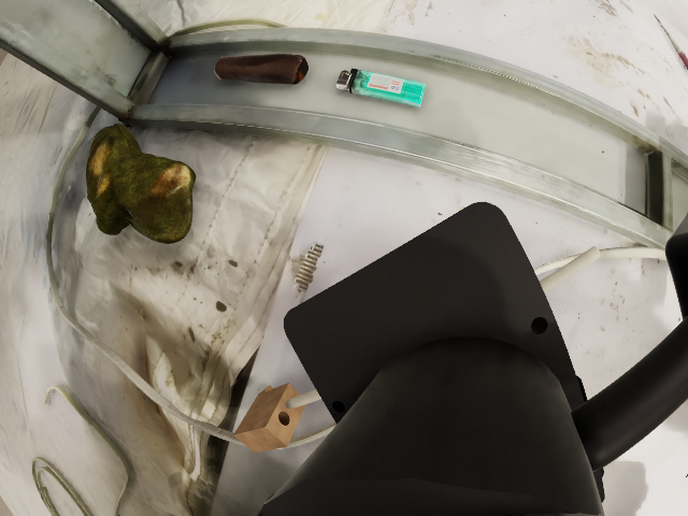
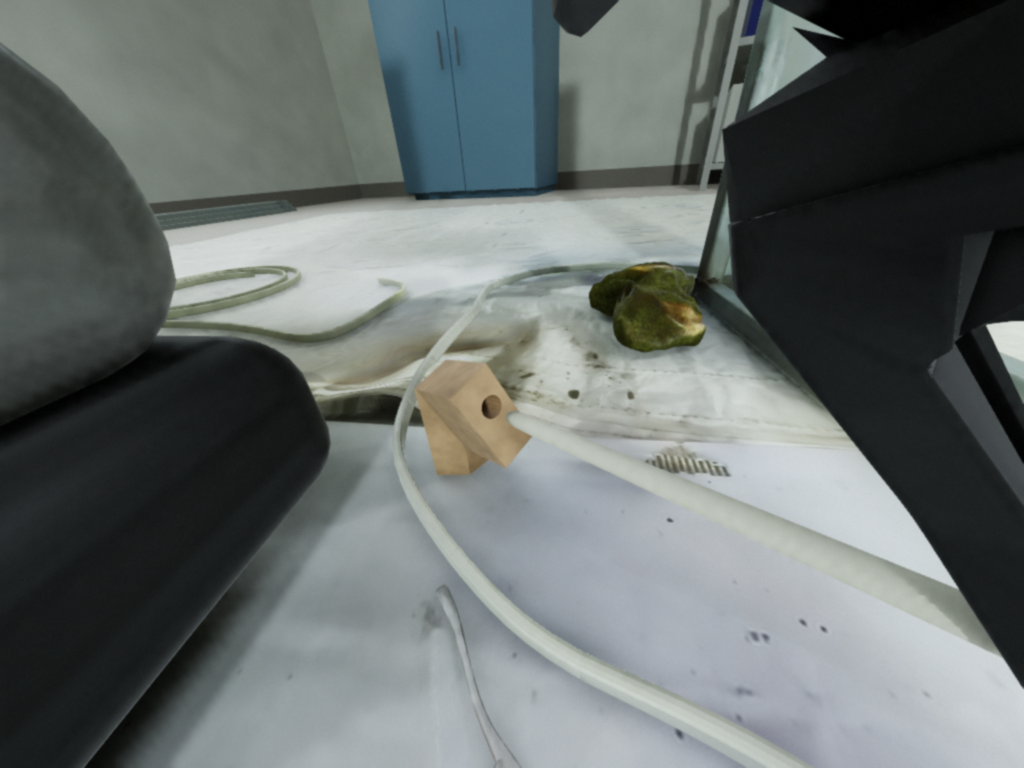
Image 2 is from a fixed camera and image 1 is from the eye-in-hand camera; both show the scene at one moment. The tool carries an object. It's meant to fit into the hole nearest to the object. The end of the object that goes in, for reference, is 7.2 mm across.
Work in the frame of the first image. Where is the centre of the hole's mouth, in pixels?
[284, 418]

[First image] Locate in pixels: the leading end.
[286, 405]

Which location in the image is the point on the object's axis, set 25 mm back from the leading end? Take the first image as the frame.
[313, 395]

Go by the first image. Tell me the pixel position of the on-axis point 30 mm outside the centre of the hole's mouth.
[316, 408]

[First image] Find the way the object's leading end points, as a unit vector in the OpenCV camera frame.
[-0.82, 0.49, 0.31]

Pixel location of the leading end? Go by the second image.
[508, 415]

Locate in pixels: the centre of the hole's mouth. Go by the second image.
[491, 407]

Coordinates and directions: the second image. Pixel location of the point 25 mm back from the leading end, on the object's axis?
[547, 432]

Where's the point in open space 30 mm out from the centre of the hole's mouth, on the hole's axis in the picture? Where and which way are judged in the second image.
[538, 420]

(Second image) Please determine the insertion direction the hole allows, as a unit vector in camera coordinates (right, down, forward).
[-0.61, -0.10, 0.79]

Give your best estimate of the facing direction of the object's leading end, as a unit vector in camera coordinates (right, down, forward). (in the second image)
[-0.61, -0.19, 0.77]

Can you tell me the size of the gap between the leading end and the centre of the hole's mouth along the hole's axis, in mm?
0.9

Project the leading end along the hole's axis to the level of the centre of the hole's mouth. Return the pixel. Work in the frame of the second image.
[507, 415]

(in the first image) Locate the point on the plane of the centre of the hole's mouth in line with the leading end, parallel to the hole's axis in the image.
[285, 405]

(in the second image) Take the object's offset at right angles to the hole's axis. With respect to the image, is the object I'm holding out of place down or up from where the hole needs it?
down

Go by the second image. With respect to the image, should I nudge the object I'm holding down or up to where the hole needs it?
up

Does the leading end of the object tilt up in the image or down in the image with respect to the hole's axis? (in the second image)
Up

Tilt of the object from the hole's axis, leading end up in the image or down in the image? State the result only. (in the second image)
Up

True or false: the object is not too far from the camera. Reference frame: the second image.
False

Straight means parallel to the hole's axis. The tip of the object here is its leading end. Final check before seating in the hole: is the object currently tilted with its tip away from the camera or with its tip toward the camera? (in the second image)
It is tilted with its tip 2° toward the camera.

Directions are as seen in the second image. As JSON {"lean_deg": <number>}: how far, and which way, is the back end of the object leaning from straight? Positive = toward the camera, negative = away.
{"lean_deg": -2}
